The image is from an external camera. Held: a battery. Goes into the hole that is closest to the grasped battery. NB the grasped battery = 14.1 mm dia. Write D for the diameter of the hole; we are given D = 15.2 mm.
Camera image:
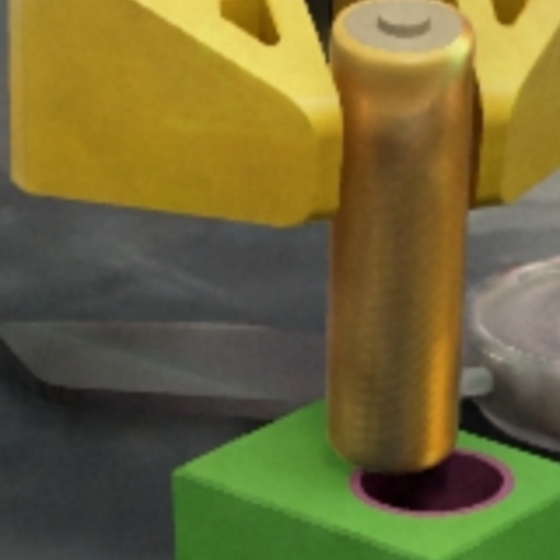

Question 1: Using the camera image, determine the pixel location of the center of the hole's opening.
x=431, y=481
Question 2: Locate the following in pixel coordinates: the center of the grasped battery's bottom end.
x=392, y=439
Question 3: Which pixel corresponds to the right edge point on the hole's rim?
x=504, y=479
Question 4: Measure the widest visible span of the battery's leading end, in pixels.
132 px
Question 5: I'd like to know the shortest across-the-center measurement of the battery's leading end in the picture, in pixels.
73 px
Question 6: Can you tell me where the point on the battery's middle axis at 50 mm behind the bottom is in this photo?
x=404, y=16
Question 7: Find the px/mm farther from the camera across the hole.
4.0
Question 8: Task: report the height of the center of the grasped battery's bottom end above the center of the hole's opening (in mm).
2.0 mm
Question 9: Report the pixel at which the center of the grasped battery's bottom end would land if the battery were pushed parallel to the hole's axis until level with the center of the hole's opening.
x=392, y=456
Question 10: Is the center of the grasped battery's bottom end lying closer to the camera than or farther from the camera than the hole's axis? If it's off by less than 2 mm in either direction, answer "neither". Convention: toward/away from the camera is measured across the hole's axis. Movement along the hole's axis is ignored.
Farther
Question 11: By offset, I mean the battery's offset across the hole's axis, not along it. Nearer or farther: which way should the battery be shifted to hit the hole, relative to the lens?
Nearer
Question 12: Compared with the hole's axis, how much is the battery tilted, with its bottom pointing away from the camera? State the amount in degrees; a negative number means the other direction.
10
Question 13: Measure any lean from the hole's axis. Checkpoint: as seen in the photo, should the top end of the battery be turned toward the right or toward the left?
left
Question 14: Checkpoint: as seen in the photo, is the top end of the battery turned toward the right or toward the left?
right
